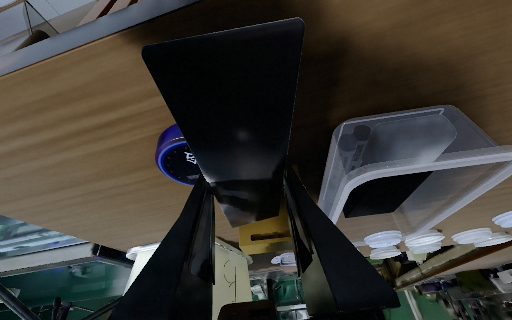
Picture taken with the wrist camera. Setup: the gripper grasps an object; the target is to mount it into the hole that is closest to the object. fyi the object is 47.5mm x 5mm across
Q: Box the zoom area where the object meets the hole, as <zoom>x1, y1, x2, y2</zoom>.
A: <zoom>130, 60, 380, 310</zoom>
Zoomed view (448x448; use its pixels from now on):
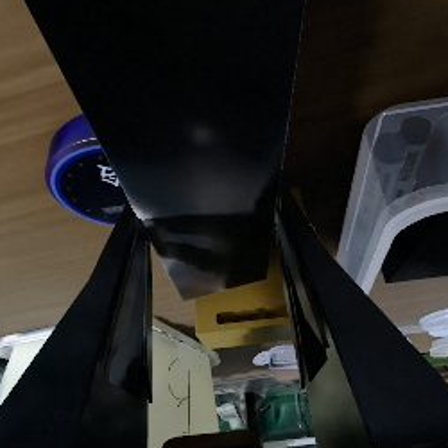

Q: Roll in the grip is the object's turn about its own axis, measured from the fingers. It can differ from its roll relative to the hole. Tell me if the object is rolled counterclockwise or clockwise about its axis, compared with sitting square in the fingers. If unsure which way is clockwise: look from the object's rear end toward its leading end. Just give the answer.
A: Counterclockwise

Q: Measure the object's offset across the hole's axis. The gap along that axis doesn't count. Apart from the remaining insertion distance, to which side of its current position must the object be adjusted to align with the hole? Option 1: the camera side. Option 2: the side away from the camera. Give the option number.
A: 1

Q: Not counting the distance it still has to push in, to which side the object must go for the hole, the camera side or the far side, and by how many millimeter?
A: To the camera side, 17.6 mm.

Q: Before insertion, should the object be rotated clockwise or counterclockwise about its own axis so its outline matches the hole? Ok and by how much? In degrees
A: 10° clockwise

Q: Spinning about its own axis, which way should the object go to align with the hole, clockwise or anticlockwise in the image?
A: It should go clockwise.

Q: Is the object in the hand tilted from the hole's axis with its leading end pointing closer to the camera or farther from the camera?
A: Farther

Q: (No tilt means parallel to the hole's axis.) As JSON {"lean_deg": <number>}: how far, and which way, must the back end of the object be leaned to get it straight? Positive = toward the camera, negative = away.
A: {"lean_deg": -5}

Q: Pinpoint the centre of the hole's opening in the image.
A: [261, 313]

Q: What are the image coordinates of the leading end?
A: [223, 286]

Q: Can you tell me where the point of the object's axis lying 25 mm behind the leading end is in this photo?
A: [221, 271]

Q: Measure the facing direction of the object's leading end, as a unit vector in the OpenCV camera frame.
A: [0.04, 0.52, 0.85]

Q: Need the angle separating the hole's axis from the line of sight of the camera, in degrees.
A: 17

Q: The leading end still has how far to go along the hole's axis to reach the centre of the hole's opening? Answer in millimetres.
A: Unclear from this far: about 3 to 26 mm. A closer look would help.

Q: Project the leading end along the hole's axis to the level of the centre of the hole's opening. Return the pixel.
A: [225, 291]
